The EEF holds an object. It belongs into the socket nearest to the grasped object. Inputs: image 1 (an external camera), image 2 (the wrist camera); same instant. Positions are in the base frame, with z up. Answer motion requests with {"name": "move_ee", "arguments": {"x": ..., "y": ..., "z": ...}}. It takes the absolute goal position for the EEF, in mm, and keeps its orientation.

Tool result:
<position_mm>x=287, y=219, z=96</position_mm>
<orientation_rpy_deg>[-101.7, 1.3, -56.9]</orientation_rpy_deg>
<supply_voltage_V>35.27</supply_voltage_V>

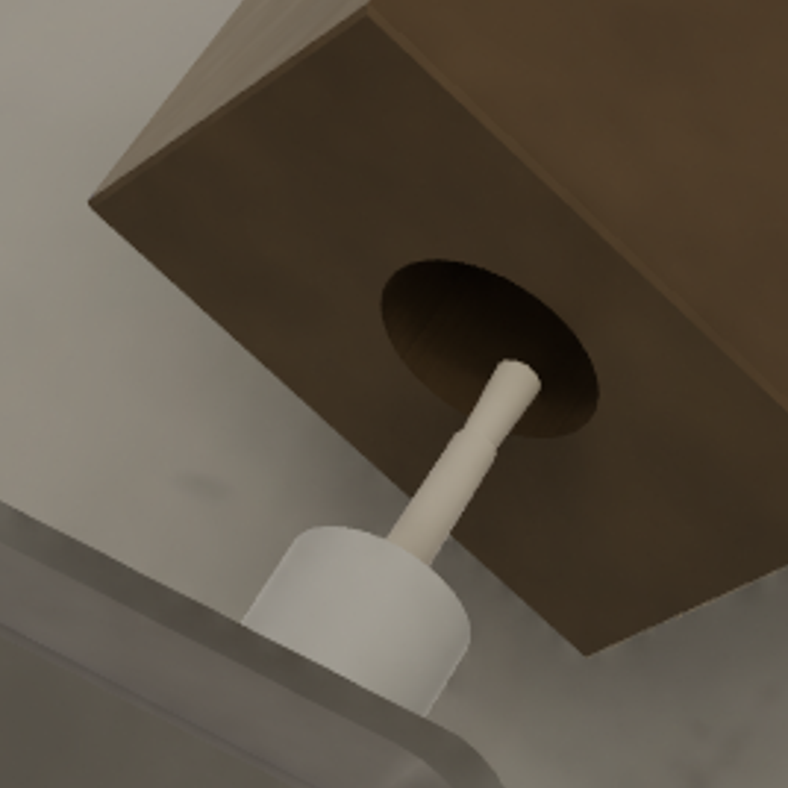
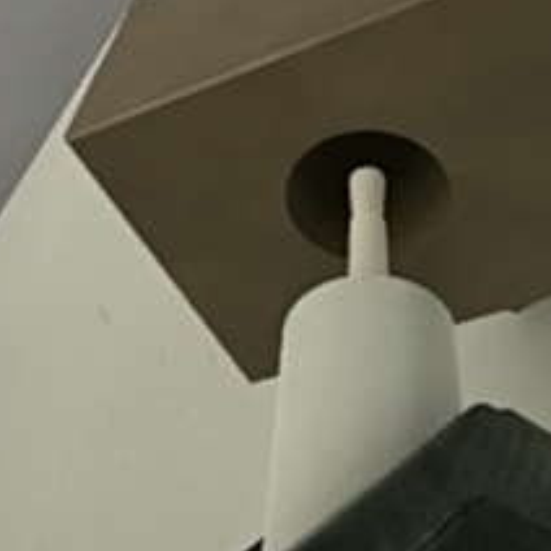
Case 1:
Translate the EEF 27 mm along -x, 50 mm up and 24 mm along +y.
{"name": "move_ee", "arguments": {"x": 260, "y": 243, "z": 146}}
